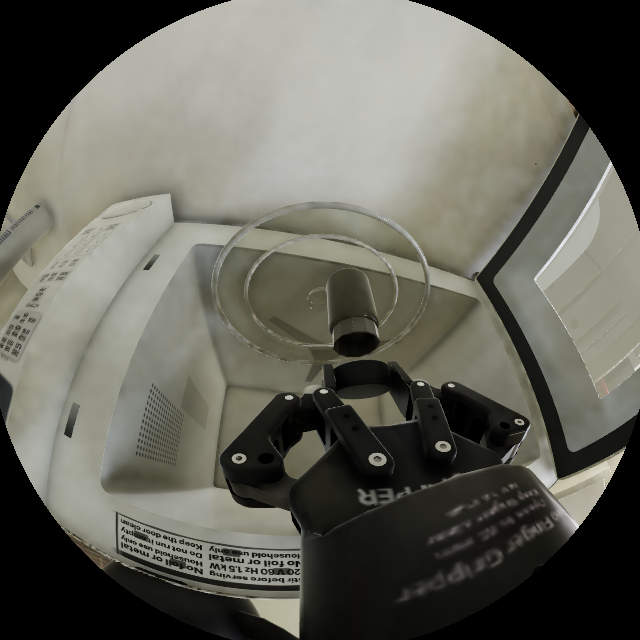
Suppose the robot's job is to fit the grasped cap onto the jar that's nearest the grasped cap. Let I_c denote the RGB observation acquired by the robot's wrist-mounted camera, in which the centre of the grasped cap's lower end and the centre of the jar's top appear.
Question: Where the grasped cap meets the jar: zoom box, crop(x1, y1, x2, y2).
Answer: crop(310, 310, 410, 410)
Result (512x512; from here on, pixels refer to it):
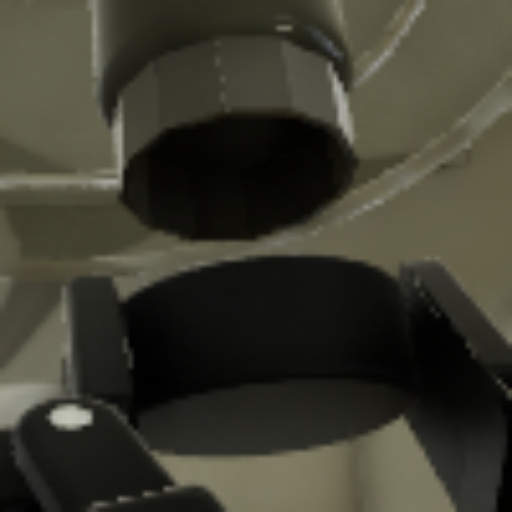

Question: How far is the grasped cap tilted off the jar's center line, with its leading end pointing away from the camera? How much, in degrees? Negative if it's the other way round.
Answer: -6
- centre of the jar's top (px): (239, 180)
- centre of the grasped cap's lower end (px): (256, 309)
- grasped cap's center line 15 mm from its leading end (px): (266, 409)
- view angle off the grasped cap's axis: 70°
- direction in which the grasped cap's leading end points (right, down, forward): [-0.02, -0.83, 0.55]
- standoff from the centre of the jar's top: 21.3 mm
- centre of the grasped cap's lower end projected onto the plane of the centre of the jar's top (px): (240, 186)
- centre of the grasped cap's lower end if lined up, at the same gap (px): (255, 304)
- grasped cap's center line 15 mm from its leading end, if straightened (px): (268, 405)
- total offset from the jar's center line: 1.5 mm
